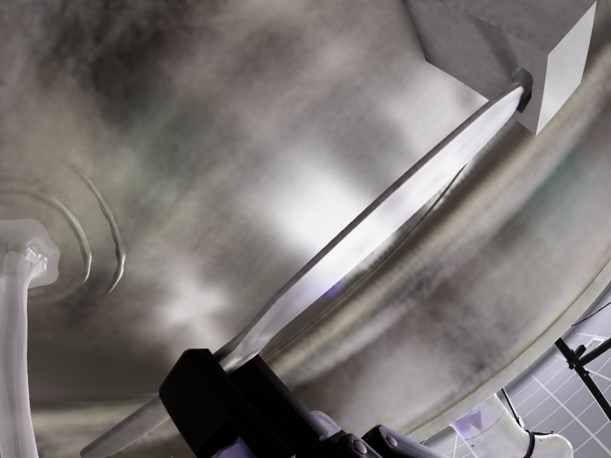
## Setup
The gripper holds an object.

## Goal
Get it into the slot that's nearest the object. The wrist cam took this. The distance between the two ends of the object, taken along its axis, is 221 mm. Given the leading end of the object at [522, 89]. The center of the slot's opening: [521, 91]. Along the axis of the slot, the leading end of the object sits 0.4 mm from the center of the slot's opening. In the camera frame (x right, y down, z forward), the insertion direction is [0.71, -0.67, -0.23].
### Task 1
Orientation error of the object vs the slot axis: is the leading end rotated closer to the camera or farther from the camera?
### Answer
farther

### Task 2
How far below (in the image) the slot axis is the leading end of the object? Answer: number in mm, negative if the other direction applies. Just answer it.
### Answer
-0.1

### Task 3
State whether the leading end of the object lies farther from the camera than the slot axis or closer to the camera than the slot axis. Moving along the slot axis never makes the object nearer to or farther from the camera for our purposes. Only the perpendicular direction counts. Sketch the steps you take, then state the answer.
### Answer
Leading end at [522, 89], slot at [521, 91]
Gap along the axis ≈ 0.4 mm
Pushed straight in, it lands at [523, 88]
Its miss has a component of 3.4 px closer to the camera
Scale that way ≈ 1.83 px/mm
Offset = 3.4 / 1.83 = 1.9 mm
Answer: closer
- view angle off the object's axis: 52°
